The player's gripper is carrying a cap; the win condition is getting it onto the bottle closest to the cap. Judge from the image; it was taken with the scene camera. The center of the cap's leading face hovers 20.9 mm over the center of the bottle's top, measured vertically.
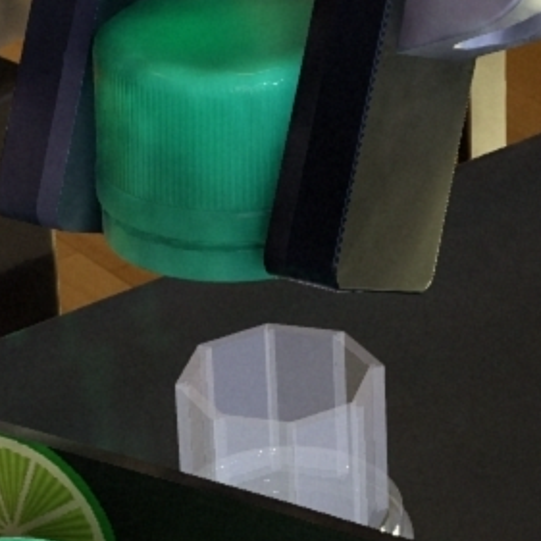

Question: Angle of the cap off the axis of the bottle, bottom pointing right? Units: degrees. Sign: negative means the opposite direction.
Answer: -0.7
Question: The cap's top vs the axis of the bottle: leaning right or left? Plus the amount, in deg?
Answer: Right, 0.7°
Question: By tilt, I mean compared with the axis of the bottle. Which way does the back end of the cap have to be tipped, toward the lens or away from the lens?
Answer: Toward the lens
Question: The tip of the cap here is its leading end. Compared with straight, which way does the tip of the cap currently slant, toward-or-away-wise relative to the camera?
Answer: Toward the camera
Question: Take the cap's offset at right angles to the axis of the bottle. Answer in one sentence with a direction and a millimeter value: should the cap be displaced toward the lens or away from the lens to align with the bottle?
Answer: It should be displaced 6.6 mm away from the lens.
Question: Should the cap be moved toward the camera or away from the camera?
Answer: away from the camera
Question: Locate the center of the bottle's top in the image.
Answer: [280, 375]
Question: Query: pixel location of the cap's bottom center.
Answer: [234, 226]
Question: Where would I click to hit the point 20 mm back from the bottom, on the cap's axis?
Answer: [227, 33]
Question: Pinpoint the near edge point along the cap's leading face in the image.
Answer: [236, 283]
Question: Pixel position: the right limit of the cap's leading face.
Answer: [366, 222]
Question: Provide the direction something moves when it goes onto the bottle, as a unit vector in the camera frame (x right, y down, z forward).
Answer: [0.05, 0.87, 0.48]
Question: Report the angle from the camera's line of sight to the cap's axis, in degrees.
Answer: 65.3°
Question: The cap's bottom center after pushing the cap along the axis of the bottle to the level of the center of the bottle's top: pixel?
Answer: [243, 411]
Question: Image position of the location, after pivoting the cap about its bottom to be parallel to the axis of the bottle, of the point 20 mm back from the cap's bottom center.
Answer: [225, 39]
